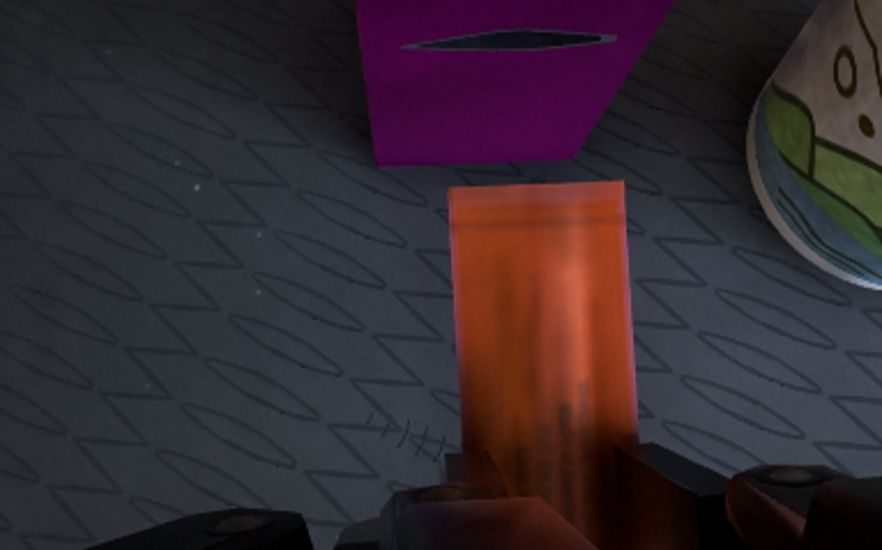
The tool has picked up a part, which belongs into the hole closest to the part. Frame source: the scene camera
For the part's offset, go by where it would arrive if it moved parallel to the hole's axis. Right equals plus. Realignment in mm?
-2 mm

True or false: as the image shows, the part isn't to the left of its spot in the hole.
True

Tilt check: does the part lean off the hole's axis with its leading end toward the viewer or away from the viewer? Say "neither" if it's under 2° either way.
Toward

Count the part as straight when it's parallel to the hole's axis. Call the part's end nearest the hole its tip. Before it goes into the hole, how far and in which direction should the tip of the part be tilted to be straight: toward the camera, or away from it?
11.2° away from the camera

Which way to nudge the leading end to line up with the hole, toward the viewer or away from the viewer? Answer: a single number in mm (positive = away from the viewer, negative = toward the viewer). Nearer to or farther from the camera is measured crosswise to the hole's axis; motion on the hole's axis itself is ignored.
-4

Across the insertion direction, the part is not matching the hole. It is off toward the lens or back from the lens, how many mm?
Back from the lens, 4 mm.

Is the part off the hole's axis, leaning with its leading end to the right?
Yes

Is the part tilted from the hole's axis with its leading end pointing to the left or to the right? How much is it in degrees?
Right, 1.5°
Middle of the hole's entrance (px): (508, 40)
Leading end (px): (535, 183)
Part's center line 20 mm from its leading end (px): (543, 319)
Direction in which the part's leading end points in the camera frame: [-0.05, -1.00, 0.06]
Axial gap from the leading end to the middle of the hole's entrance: 21 mm
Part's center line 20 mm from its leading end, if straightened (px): (547, 319)
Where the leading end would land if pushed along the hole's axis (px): (524, 51)
